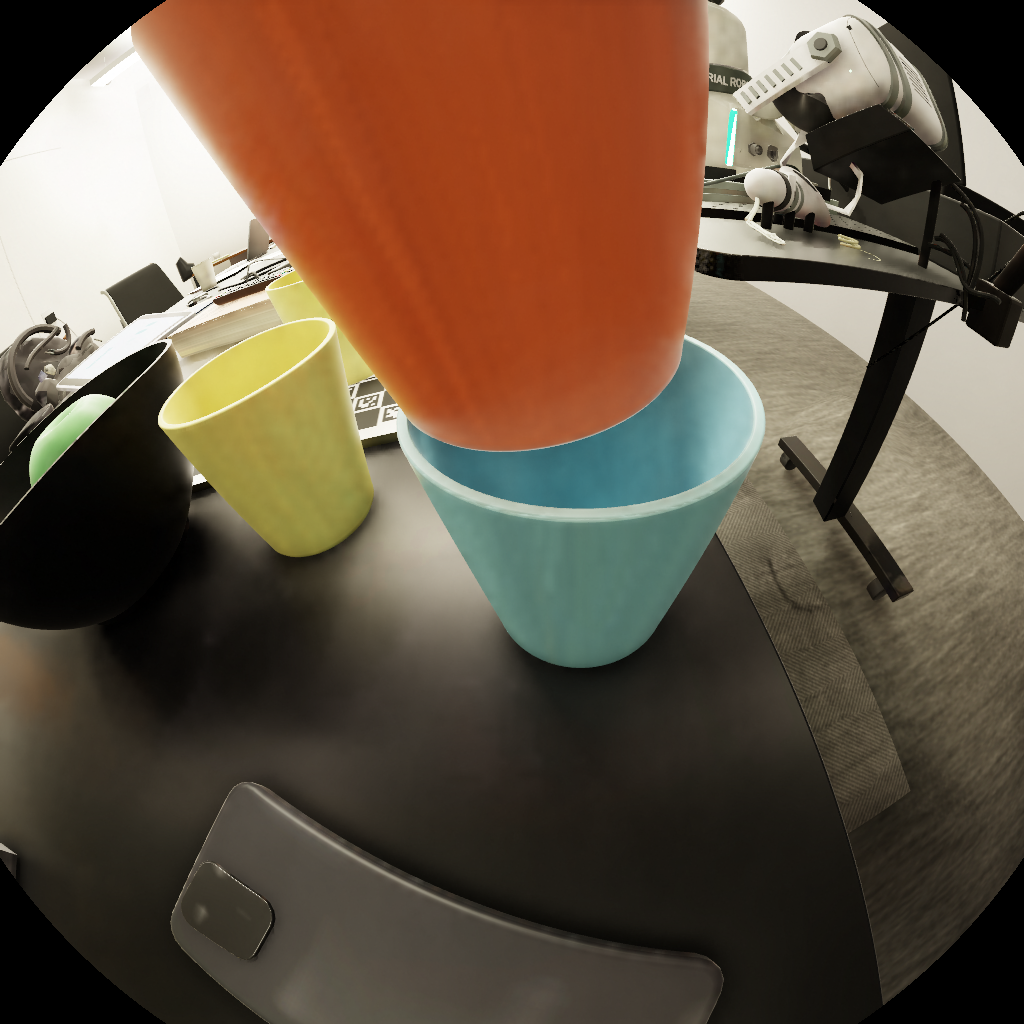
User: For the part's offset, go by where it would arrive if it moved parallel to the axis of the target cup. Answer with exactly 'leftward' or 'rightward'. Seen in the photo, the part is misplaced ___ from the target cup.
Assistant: leftward

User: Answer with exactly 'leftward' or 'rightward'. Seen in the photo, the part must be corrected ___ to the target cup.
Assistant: rightward

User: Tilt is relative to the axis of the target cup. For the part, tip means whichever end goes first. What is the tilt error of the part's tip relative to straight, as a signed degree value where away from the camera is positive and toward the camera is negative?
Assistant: +8°

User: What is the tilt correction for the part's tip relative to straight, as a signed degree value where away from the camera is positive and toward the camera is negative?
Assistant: -8°

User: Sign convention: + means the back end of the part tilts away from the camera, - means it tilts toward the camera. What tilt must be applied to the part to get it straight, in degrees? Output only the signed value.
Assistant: +8

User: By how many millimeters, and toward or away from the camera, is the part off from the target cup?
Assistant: 1 mm away from the camera.

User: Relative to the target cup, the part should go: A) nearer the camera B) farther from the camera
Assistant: A

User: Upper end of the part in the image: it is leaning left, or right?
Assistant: left

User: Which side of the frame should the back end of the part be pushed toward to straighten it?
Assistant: Right

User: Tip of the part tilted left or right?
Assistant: Right
